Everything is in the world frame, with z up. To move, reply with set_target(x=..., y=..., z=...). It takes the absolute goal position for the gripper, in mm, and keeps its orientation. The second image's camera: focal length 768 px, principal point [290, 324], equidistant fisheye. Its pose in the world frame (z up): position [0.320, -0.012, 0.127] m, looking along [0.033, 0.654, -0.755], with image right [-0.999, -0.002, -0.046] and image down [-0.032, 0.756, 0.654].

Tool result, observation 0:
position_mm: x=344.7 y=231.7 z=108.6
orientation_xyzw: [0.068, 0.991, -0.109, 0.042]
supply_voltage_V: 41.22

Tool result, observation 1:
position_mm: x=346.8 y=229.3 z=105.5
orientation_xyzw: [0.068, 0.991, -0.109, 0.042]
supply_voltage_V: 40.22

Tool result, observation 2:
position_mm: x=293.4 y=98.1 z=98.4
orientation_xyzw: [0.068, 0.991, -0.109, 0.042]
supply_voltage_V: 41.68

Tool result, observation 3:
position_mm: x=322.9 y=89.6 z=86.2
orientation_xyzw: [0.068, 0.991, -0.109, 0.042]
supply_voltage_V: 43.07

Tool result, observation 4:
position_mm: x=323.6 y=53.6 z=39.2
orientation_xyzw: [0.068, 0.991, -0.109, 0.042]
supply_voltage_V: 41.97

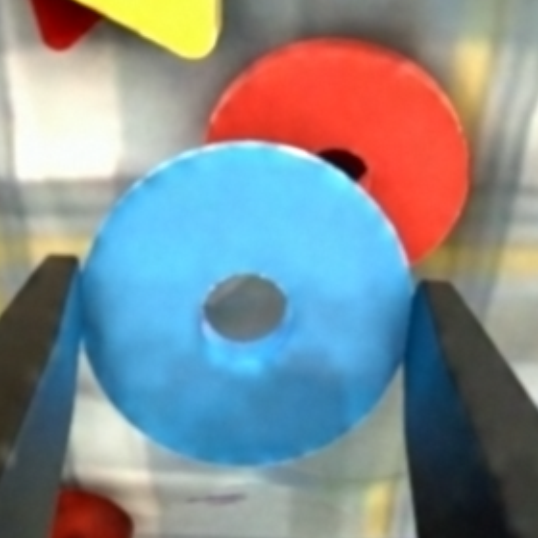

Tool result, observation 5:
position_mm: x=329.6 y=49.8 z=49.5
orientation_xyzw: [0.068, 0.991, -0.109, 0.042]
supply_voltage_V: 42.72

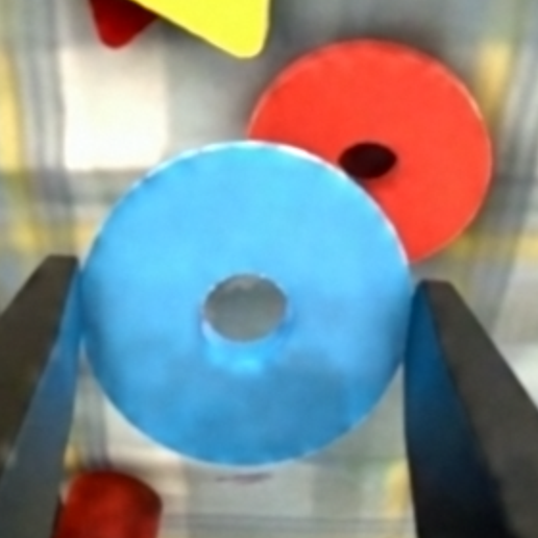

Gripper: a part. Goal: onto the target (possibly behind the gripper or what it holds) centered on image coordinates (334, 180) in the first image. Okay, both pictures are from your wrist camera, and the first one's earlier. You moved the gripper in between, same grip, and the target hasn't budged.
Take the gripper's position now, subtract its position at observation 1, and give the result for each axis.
x=-17.2 y=-179.5 z=-56.0
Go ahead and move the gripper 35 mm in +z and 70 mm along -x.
set_target(x=259.6, y=49.8, z=84.5)
